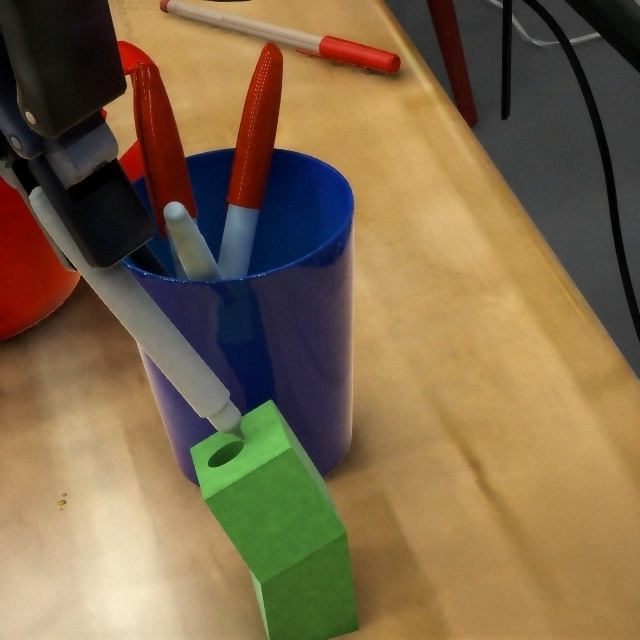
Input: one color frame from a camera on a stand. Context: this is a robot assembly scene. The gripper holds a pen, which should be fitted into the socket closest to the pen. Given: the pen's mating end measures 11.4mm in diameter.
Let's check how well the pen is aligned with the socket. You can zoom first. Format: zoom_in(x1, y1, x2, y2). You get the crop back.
zoom_in(120, 300, 310, 490)
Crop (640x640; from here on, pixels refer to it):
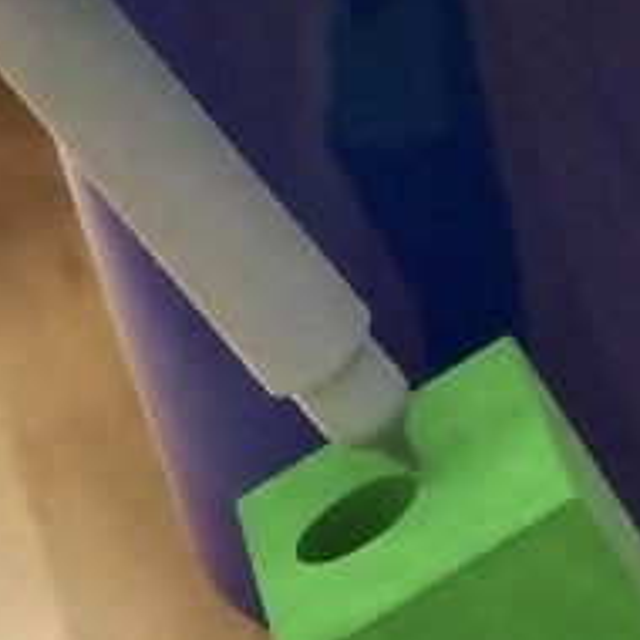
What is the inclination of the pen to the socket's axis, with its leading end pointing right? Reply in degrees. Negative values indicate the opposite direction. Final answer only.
6
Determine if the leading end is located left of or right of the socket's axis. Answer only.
right
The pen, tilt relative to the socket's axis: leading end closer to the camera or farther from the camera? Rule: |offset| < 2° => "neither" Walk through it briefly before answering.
If it were straight, the pen would be seen about 68° from end-on
It's seen about 65° from end-on
Its rear end leans 68 - 65 = 3° closer to the camera, so its leading end points farther from the camera
Answer: farther
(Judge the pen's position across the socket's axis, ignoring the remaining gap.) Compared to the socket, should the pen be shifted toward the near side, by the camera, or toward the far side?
Toward the near side, 1.6 mm.
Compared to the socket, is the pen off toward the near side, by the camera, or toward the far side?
Toward the far side, 1.6 mm.
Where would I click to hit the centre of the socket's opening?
(356, 519)
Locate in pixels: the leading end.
(417, 469)
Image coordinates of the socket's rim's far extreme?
(342, 497)
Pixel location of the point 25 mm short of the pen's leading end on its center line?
(252, 269)
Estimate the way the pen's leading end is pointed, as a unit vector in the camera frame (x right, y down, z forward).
[0.56, 0.72, 0.40]
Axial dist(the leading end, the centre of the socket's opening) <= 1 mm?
yes
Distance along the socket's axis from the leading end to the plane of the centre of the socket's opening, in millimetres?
0.2 mm
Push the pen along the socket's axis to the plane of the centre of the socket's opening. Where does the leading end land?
(418, 470)
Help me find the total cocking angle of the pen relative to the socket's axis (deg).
7
